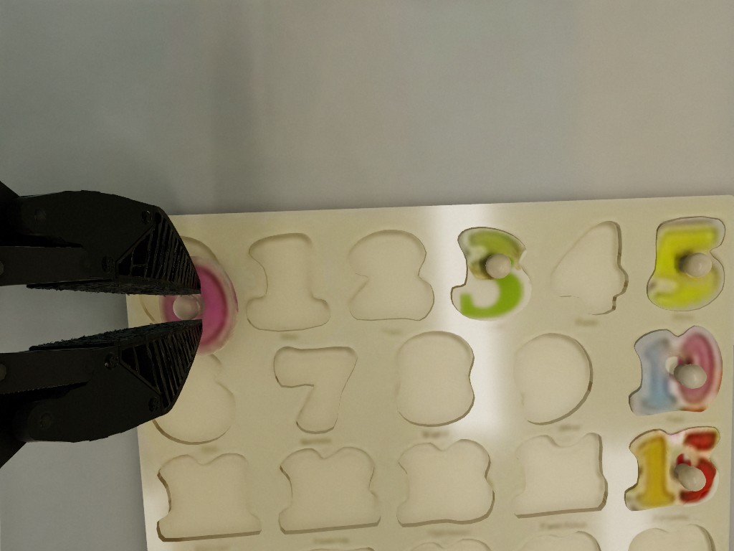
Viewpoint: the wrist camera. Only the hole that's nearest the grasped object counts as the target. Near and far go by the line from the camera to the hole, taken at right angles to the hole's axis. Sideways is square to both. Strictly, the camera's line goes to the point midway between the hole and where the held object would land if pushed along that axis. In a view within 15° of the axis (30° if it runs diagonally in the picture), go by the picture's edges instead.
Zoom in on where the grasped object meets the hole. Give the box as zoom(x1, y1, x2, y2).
zoom(80, 130, 330, 380)
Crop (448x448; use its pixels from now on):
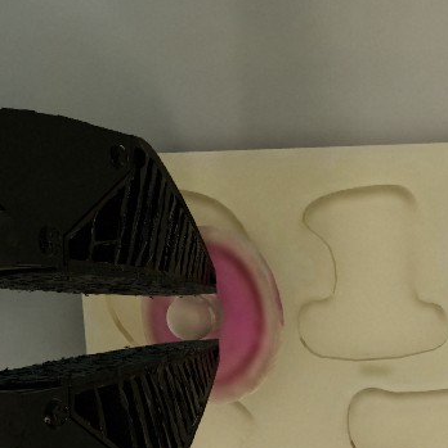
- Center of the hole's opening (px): [180, 277]
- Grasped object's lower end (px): [212, 314]
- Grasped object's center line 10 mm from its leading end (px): [186, 321]
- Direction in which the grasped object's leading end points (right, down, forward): [0.28, -0.10, 0.95]
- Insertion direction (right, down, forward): [-0.04, -0.08, 1.00]
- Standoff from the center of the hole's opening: 7.7 mm
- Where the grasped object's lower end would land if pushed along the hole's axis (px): [222, 310]
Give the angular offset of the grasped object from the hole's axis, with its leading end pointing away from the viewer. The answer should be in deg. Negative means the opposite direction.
-18
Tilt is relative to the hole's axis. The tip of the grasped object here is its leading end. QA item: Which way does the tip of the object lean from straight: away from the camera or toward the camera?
The tip leans 18° toward the camera.
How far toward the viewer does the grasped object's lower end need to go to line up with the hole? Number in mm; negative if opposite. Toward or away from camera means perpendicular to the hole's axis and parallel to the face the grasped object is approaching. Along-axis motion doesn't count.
-6.8
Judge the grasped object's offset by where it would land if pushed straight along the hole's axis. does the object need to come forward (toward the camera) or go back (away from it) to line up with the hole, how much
back, 6.8 mm
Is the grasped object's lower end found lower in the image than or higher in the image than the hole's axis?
Lower
